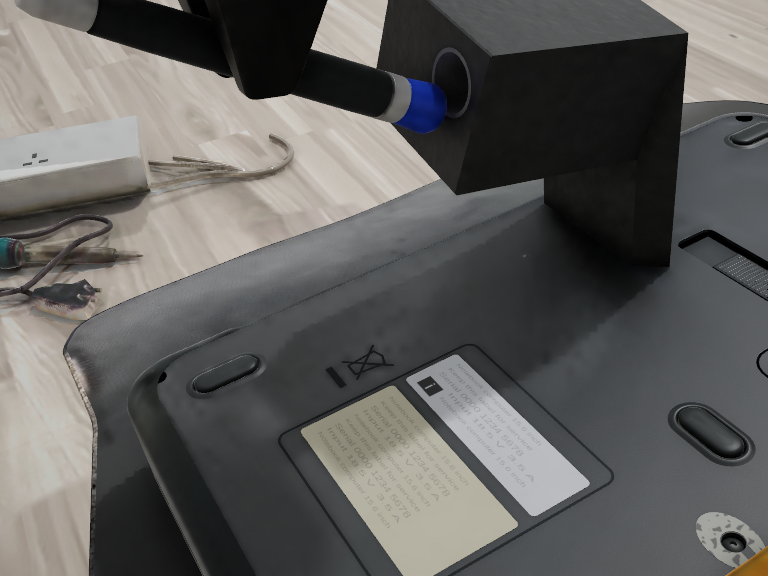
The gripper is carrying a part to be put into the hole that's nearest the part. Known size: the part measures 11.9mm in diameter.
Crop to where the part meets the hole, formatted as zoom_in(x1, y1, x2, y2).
zoom_in(240, 0, 520, 280)
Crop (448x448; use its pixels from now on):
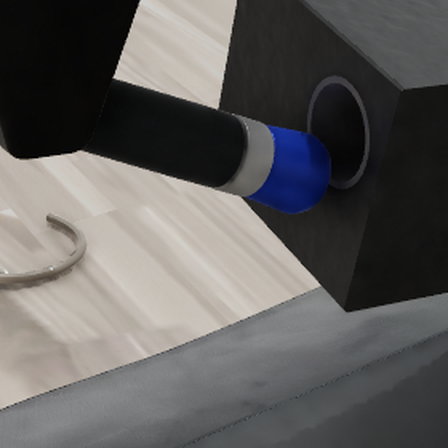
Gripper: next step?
Tilt the part's tail end 18.6° toward the bottom of the picture and 9.7° to the far side, pivoting on its leading end. Move the part 0.006 m toward the top of the picture and 0.005 m to the near side. Then push it straight in.
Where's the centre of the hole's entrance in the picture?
[337, 133]
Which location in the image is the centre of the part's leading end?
[309, 177]
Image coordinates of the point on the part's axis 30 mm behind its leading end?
[144, 128]
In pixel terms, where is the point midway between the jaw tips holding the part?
[10, 133]
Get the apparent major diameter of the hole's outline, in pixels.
99 px
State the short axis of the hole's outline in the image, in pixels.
54 px
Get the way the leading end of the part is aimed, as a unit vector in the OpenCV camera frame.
[0.77, 0.10, 0.63]
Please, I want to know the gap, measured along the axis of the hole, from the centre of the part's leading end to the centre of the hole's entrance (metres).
0.003 m
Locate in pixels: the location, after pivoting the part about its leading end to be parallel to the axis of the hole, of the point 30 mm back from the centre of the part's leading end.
[126, 203]
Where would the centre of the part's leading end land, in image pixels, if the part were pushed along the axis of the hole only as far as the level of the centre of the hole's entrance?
[325, 174]
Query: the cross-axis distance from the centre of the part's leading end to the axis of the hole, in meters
0.007 m
